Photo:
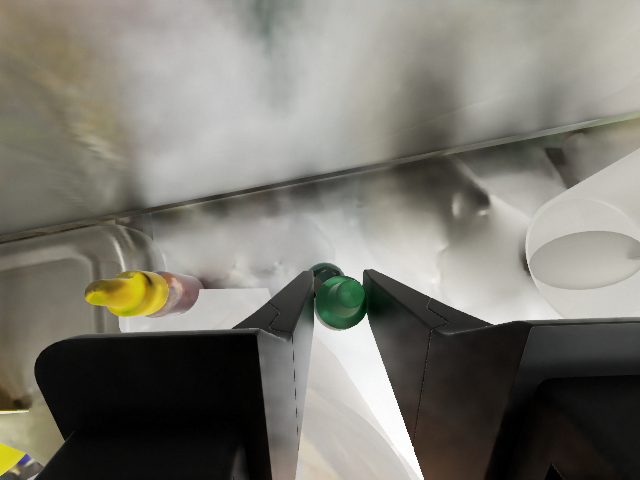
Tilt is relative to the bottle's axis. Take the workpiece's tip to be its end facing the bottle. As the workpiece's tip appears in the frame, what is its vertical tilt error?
Tip tilted down
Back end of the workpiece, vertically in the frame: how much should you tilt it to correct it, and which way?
11°, down
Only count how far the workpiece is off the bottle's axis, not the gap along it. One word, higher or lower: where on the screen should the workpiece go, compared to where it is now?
higher
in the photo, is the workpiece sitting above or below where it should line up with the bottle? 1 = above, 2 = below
2
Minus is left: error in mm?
5 mm
